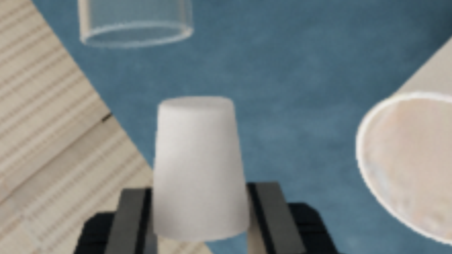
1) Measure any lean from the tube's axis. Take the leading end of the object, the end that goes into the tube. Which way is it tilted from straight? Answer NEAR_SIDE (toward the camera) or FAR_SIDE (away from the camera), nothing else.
NEAR_SIDE
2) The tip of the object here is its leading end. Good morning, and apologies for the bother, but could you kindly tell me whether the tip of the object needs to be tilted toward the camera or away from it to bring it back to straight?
Away
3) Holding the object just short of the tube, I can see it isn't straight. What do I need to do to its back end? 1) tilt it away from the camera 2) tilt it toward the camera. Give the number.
2
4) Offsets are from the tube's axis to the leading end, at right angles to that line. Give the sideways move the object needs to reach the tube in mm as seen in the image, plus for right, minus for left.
-10.3 mm
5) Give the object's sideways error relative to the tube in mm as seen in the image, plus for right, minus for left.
+10.3 mm
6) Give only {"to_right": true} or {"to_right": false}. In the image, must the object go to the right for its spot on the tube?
{"to_right": false}
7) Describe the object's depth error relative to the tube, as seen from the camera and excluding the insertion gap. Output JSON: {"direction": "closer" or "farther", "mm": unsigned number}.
{"direction": "farther", "mm": 14.6}
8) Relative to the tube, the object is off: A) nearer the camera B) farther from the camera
B
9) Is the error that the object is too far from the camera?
Yes
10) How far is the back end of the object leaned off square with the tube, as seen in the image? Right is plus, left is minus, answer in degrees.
-3°
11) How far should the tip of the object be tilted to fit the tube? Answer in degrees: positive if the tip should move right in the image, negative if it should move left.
-3°
